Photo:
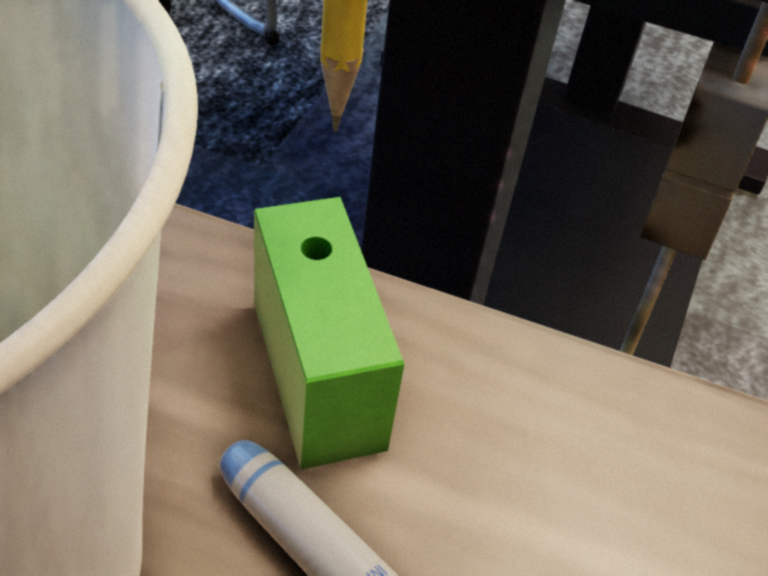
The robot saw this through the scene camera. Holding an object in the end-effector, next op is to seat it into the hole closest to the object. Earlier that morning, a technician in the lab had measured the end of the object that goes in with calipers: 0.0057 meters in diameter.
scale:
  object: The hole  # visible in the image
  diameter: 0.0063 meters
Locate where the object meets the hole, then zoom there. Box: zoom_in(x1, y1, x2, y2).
zoom_in(140, 0, 550, 410)
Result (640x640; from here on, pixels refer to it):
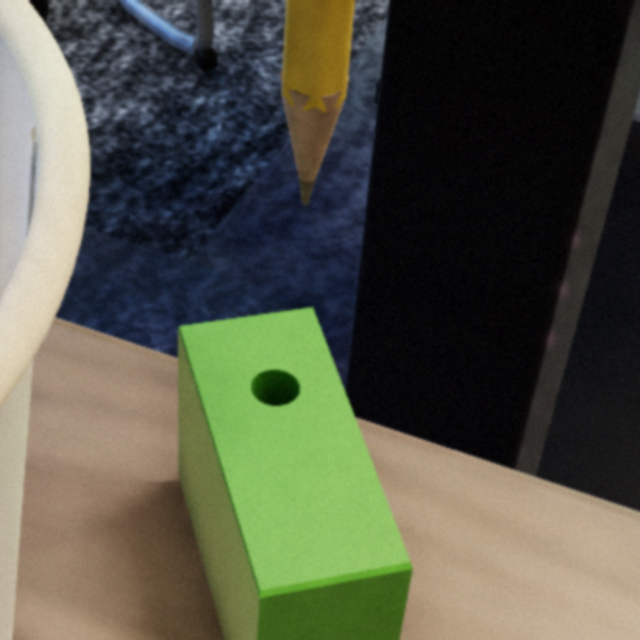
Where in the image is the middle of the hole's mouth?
(275, 387)
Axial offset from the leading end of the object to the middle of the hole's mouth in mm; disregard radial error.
26.3 mm
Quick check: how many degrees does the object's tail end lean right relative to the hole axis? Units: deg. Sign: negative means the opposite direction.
0
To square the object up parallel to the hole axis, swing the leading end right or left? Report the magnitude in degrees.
0°
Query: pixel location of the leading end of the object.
(305, 203)
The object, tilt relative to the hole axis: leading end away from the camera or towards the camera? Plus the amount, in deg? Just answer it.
towards, 1°
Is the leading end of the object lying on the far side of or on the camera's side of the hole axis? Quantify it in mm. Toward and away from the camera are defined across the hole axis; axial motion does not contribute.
far side, 5.0 mm
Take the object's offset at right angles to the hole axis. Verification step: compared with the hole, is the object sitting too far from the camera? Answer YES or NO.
YES
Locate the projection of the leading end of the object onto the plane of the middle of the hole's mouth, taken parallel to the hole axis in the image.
(293, 360)
